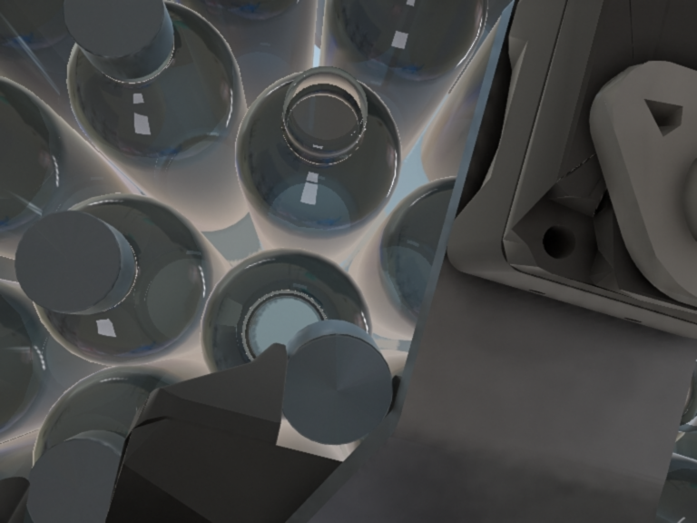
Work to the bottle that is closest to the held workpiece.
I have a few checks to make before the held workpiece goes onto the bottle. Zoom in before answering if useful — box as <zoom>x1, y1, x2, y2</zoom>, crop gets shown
<zoom>200, 230, 480, 510</zoom>
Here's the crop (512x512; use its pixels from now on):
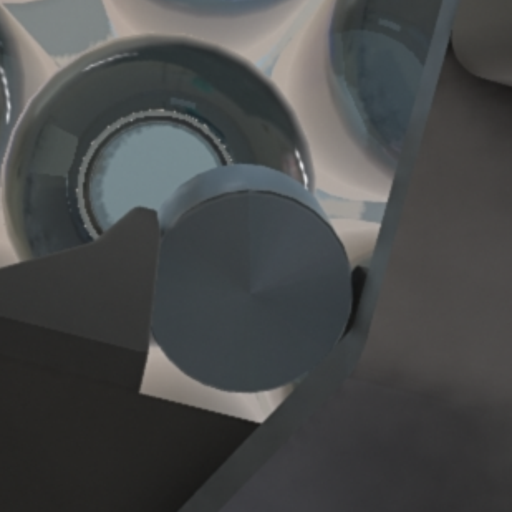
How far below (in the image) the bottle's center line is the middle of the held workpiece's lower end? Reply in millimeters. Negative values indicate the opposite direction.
9.9
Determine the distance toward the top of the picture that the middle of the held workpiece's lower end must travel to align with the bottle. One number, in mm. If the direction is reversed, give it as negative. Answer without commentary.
9.9
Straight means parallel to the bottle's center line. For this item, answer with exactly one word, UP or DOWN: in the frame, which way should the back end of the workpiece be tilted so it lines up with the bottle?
UP
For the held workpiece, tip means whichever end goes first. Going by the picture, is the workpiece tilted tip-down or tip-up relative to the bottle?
tip-up
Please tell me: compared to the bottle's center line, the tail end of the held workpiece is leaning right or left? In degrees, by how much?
1 degree right
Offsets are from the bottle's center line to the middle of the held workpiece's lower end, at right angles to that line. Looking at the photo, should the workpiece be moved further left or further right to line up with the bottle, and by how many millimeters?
Further left, 12.4 mm
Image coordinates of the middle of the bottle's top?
(156, 189)
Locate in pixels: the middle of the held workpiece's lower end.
(240, 258)
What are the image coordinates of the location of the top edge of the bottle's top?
(157, 109)
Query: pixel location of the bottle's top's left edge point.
(75, 189)
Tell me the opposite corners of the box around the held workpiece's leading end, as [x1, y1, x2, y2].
[144, 164, 334, 350]
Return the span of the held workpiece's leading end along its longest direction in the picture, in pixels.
192
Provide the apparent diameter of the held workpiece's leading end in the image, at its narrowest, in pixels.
184
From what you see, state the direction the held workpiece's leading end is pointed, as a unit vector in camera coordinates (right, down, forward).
[-0.10, -0.13, 0.99]
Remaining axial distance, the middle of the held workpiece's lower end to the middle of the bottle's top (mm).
Can't tell exactly from nearly end-on: probably 8 to 29 mm. A look from the side would settle it.
